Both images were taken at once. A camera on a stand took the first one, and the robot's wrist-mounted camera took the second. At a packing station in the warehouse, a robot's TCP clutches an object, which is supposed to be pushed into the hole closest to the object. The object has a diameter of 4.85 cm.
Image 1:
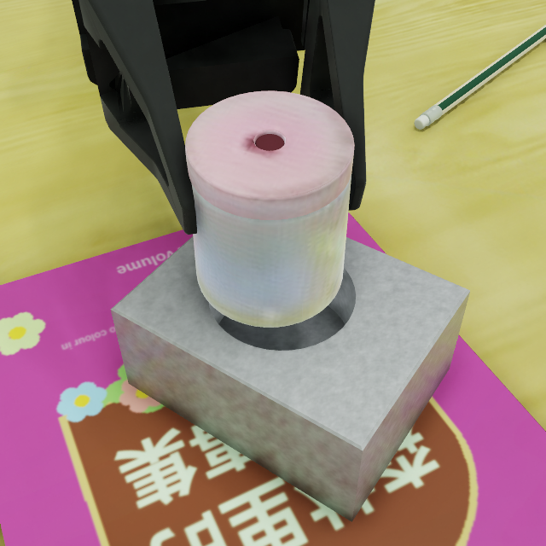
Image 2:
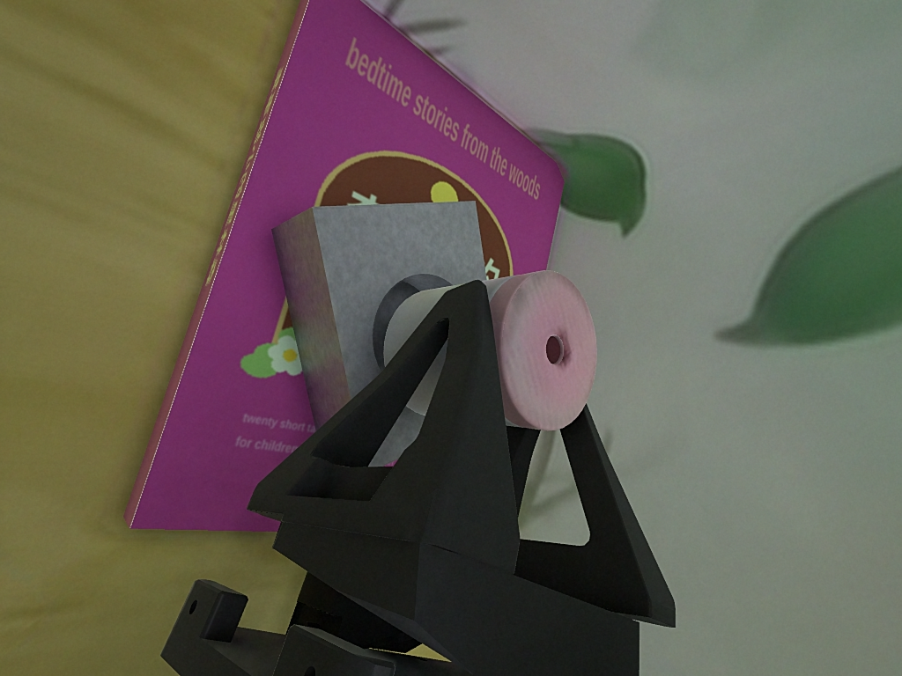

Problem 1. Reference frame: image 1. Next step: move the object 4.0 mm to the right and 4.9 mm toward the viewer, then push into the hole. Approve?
Not yet. Swing the object's tail end 4 degrees away from the viewer, pivoting on its leading end. Then make that move, and push it straight in.
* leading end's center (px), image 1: x=269, y=271
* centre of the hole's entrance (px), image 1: x=281, y=292
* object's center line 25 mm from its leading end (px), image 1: x=269, y=218
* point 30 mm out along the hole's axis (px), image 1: x=282, y=225
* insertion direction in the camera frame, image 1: [0.01, 0.71, 0.71]
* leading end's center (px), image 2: x=434, y=352
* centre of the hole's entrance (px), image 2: x=427, y=336
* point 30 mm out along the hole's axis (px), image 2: x=479, y=337
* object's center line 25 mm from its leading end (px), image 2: x=481, y=351
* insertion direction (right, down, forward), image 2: [-0.63, -0.02, 0.78]
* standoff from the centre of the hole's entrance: 5.4 mm
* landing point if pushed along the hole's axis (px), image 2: x=426, y=352
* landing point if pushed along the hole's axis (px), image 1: x=270, y=282
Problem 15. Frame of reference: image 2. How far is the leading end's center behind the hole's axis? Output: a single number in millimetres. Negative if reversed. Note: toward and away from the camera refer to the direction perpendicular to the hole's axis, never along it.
-0.1
